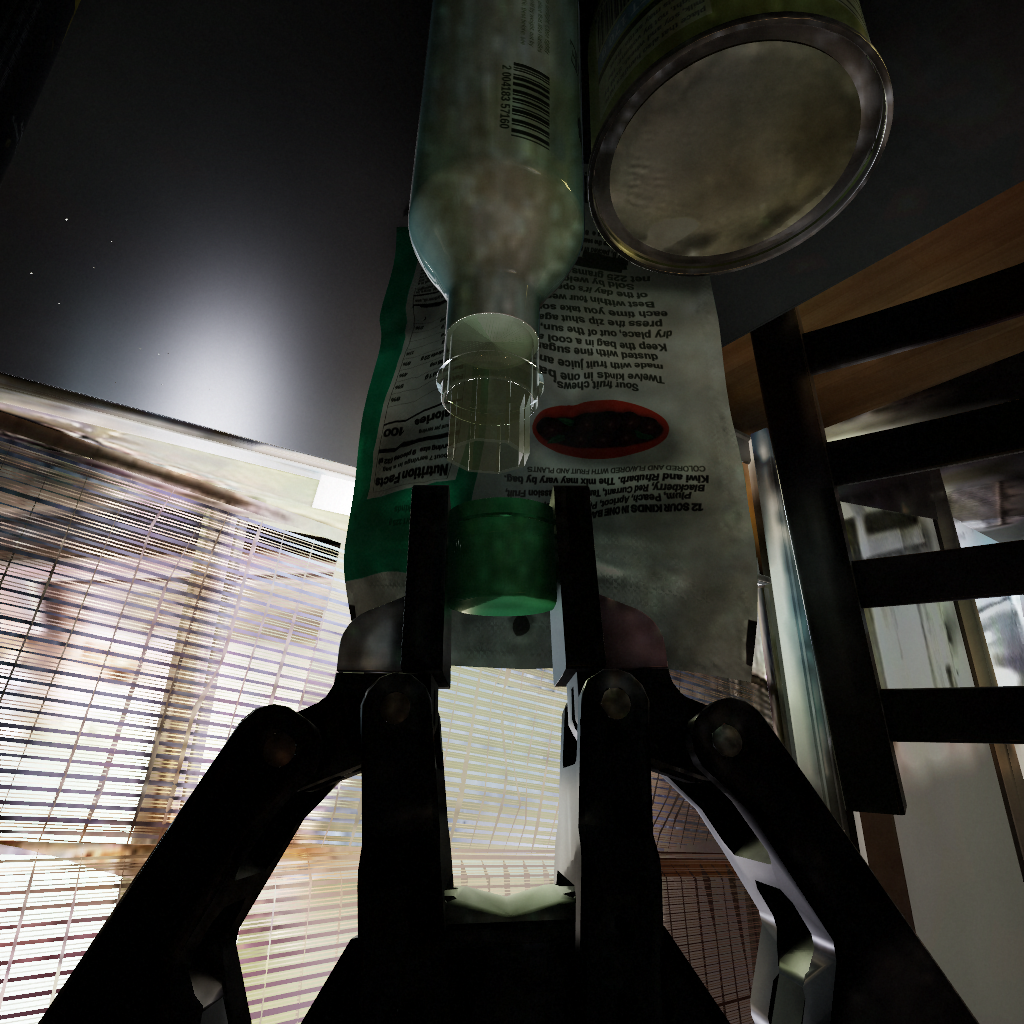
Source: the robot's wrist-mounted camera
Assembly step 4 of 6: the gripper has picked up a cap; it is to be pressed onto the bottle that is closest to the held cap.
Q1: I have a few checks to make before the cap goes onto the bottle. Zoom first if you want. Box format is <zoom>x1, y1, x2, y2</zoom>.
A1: <zoom>360, 360, 690, 690</zoom>
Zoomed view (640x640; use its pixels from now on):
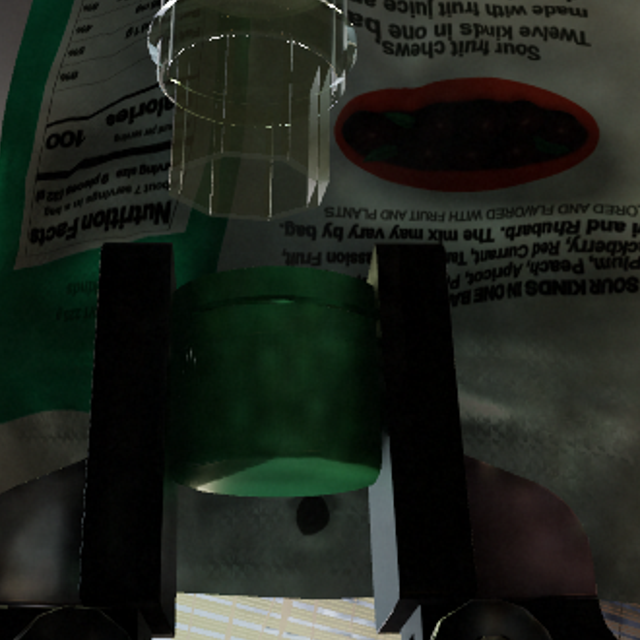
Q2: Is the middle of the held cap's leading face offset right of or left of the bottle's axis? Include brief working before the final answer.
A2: Leading end at (277, 305), bottle at (247, 188)
Gap along the axis ≈ 16.8 mm
Pushed straight on, it lands at (281, 170)
Its miss has a component of 33.8 px right
Scale that way ≈ 8.33 px/mm
Offset = 33.8 / 8.33 = 4.1 mm
Answer: right
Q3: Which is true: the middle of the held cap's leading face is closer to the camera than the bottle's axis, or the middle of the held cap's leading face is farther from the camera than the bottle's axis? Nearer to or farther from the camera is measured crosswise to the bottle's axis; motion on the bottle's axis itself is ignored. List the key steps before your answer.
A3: Leading end at (277, 305), bottle at (247, 188)
Gap along the axis ≈ 16.8 mm
Pushed straight on, it lands at (281, 170)
Its miss has a component of 18.8 px closer to the camera
Scale that way ≈ 3.62 px/mm
Offset = 18.8 / 3.62 = 5.2 mm
Answer: closer
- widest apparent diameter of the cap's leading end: 217 px
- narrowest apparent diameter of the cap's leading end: 73 px
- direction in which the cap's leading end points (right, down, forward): [0.00, -0.94, 0.35]
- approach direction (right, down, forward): [0.02, -0.94, 0.34]
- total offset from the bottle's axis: 6.6 mm
